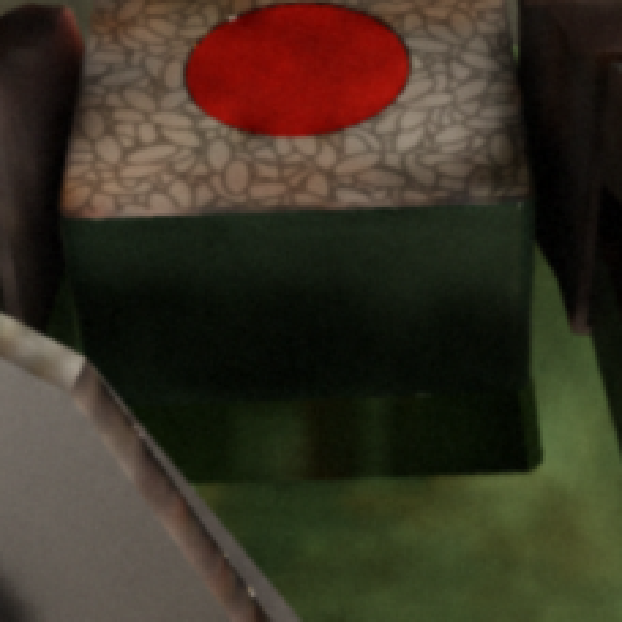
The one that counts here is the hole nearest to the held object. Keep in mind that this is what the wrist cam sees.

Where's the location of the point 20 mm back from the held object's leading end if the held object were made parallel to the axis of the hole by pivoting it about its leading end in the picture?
[298, 82]

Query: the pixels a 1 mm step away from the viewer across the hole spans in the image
8.6

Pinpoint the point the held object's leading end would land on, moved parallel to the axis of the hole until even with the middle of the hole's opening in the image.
[309, 269]

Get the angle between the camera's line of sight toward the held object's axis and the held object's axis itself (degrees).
48°

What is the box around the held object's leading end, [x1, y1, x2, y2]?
[84, 120, 532, 411]

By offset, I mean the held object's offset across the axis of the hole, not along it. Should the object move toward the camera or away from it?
toward

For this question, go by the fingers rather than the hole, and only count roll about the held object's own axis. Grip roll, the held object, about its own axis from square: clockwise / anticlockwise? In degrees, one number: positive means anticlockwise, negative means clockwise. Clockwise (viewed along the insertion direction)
-1

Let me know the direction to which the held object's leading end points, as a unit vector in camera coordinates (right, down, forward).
[0.04, 0.84, 0.54]

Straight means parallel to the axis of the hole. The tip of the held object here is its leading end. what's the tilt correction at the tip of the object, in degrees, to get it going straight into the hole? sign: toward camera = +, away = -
-4°

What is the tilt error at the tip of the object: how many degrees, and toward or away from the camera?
4° toward the camera

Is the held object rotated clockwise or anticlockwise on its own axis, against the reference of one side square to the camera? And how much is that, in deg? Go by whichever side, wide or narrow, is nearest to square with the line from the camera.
clockwise, 2°

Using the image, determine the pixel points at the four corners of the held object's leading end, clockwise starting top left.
[121, 134], [495, 120], [532, 395], [84, 411]

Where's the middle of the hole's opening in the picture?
[309, 305]

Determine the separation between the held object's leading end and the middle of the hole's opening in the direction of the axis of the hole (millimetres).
2.0 mm

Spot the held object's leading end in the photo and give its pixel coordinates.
[308, 253]
